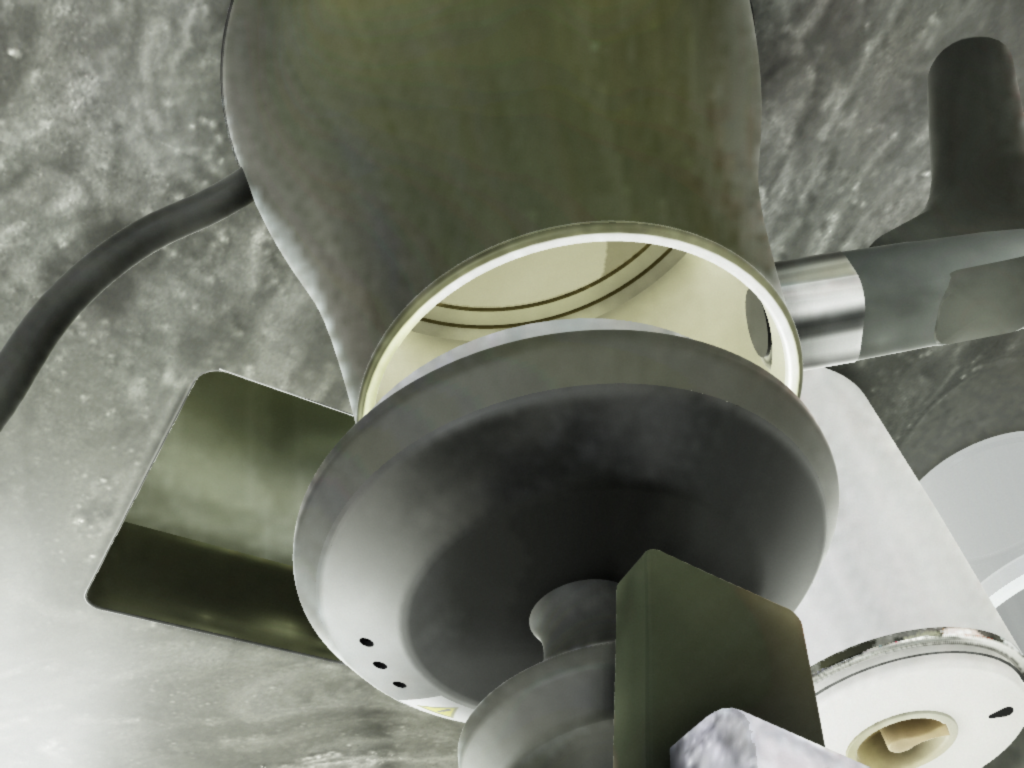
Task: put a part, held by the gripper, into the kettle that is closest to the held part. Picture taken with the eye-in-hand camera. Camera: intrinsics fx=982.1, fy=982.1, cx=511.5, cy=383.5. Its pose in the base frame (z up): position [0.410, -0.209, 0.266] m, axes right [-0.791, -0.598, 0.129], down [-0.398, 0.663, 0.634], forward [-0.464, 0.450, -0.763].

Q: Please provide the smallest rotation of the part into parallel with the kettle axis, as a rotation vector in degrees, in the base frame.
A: [0, 0, 0]
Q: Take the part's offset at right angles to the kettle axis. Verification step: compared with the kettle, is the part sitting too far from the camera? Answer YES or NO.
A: NO
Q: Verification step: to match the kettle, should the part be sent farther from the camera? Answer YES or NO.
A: YES
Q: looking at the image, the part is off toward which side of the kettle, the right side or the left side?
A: the left side
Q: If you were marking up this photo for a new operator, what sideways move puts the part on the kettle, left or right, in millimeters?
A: Right, 7.3 mm
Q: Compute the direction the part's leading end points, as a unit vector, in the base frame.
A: [-0.01, 0.00, -1.00]
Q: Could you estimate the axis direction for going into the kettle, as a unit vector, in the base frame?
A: [0.00, 0.00, -1.00]
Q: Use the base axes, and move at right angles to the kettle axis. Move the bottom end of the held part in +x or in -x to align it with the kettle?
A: -x
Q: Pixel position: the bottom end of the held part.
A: x=557, y=496
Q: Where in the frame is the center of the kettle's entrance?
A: x=584, y=423
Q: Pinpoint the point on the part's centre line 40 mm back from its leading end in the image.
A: x=608, y=726
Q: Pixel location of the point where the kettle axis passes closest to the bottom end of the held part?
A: x=611, y=523
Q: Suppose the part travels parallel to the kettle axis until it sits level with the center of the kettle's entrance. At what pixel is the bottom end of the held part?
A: x=534, y=396
